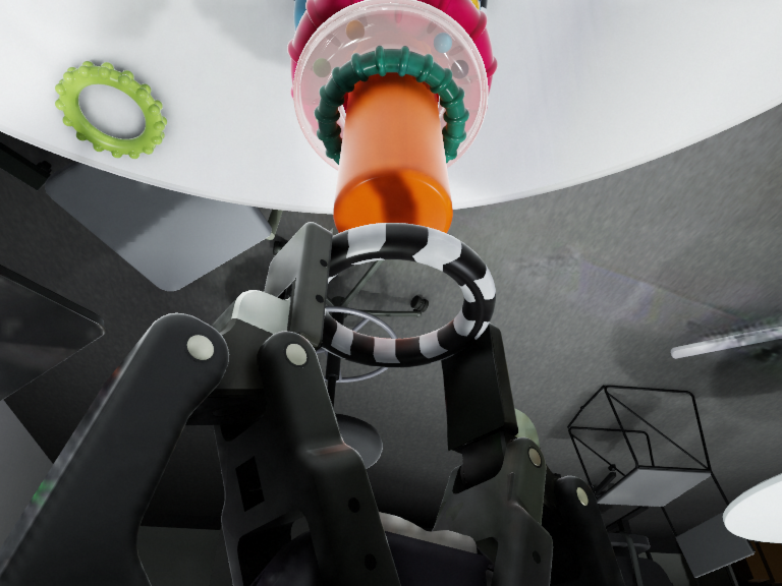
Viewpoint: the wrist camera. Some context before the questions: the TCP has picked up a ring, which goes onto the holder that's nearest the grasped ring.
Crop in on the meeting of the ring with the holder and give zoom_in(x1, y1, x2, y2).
zoom_in(220, 120, 550, 450)
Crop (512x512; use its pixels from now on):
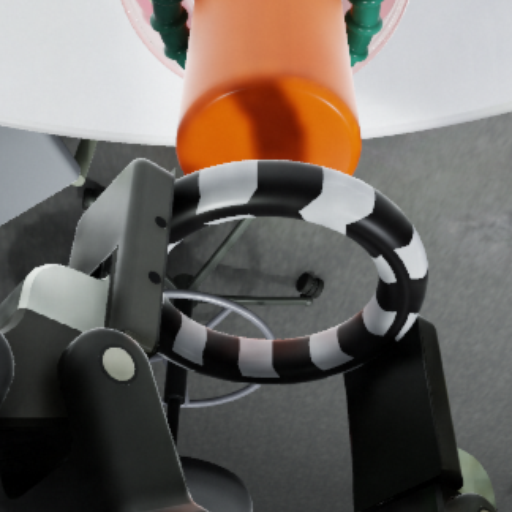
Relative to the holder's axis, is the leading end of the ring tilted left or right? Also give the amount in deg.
1° right
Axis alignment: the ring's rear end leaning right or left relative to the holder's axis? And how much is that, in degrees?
1° left
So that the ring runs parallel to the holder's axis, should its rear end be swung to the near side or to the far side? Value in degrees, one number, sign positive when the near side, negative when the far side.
0
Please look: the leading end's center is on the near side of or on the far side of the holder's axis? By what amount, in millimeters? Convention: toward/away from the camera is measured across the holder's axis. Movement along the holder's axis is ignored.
2.2 mm to the far side
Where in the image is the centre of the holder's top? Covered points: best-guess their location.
(268, 158)
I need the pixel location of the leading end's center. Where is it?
(268, 264)
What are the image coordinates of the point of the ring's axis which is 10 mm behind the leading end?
(267, 304)
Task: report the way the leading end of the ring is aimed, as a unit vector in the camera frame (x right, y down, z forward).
[0.01, -0.76, 0.65]
